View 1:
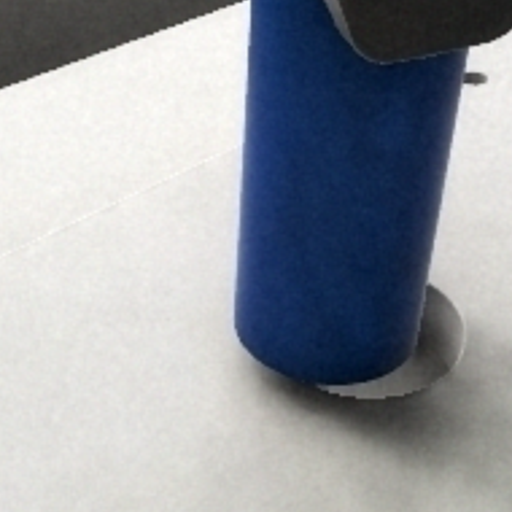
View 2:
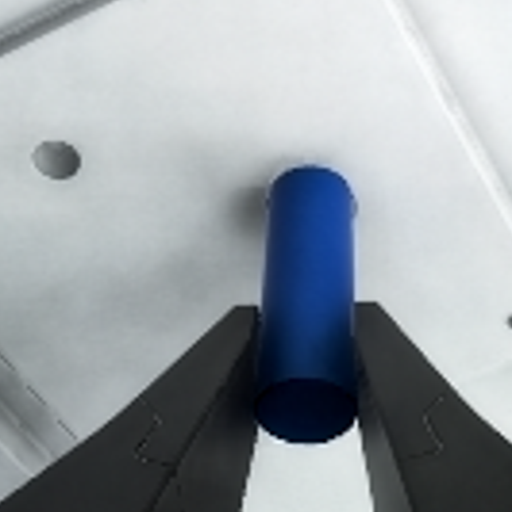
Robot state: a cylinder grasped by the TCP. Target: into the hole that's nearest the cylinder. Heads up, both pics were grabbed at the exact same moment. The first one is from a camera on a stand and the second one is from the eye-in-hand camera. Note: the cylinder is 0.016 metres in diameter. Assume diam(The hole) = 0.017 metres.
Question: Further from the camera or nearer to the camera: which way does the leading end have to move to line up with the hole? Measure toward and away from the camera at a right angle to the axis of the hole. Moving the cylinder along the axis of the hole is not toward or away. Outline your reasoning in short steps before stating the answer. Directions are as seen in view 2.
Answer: View 2: leading end at (310, 195), hole at (311, 208)
View 1: leading end at (325, 324), hole at (365, 325)
Let g be the gap along the axis, d the offset away from view 2's camera, and s the offset to the right in view 2
s ≈ -0.2 mm
In view 2 it looks -2.3 mm out along the axis: 0.61 g + 0.79 d = -2.3
In view 1 it looks -3.5 mm across the axis (right is positive): 0.95 d - 0.32 s = -3.5
Solving: g = 1.1 mm, d = -3.8 mm
Answer: Further

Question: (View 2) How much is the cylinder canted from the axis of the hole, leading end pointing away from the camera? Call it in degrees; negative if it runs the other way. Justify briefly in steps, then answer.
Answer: Leading end at (310, 195)
30 mm back along its center line: (308, 317)
If it were straight, that would be at (309, 305)
The difference has a component of 12.8 px further from the camera
At about 4.53 px/mm, that's 12.8 / 4.53 = 2.8 mm
Its rear end leans asin(2.8 / 30) = 5° that way, so its leading end points nearer to the camera
Answer: -5

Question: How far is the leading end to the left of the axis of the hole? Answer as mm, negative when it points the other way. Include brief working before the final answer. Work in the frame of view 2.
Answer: Leading end at (310, 195), hole at (311, 208)
Gap along the axis ≈ 1.1 mm
Pushed straight in, it lands at (310, 192)
Its miss has a component of 0.8 px to the left
Scale that way ≈ 5.18 px/mm
Offset = 0.8 / 5.18 = 0.2 mm
Answer: 0.2
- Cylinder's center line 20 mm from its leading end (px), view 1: (348, 122)
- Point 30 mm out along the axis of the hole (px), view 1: (373, 9)
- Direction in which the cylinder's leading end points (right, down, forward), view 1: [-0.06, 0.86, 0.50]
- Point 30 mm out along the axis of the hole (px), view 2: (309, 317)
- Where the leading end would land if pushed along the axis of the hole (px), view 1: (325, 334)
